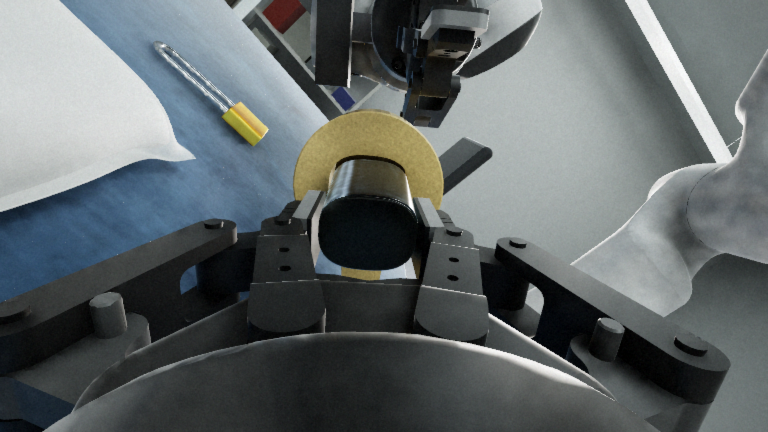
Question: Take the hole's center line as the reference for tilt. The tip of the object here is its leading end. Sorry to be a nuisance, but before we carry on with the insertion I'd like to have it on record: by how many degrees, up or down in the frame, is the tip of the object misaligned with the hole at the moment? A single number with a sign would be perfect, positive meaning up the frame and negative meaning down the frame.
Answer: +5.6°
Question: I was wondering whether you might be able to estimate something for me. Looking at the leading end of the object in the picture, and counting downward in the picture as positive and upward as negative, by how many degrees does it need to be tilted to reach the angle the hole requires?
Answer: +5.6°
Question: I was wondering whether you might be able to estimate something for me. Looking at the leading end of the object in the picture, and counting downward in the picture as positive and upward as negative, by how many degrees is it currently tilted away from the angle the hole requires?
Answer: -5.6°
